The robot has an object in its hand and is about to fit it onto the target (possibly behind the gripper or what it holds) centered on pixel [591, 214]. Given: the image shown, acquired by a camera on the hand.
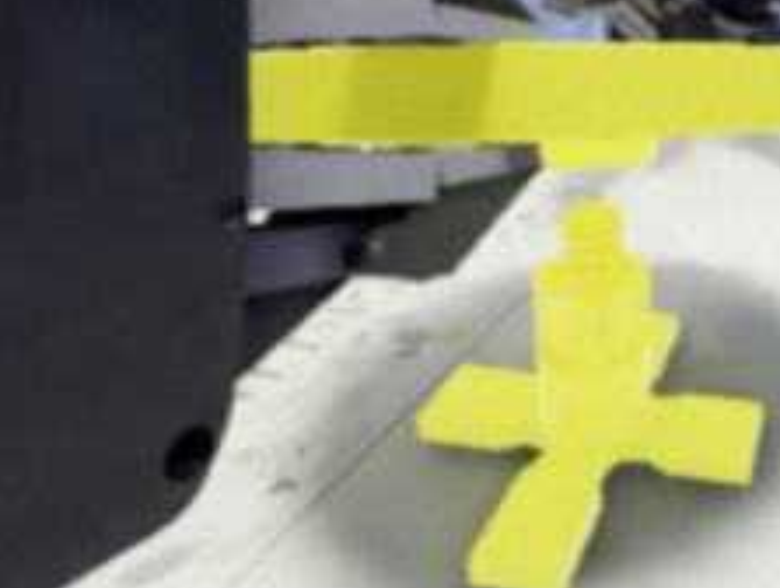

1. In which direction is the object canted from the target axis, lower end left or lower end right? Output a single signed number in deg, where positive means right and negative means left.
-0.5
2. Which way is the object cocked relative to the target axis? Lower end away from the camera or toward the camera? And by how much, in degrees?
19.0° toward
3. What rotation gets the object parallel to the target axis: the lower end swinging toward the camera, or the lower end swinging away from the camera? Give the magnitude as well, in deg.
19.0° away
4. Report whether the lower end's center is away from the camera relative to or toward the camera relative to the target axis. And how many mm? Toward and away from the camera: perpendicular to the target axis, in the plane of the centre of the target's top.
Unclear from this view: probably between 7.0 mm toward and 5.0 mm away. I'd look again from closer, or from another side.
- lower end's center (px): [595, 162]
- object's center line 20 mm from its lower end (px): [594, 104]
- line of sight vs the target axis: 62.1°
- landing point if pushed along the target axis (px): [596, 213]
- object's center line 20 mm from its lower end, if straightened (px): [594, 108]
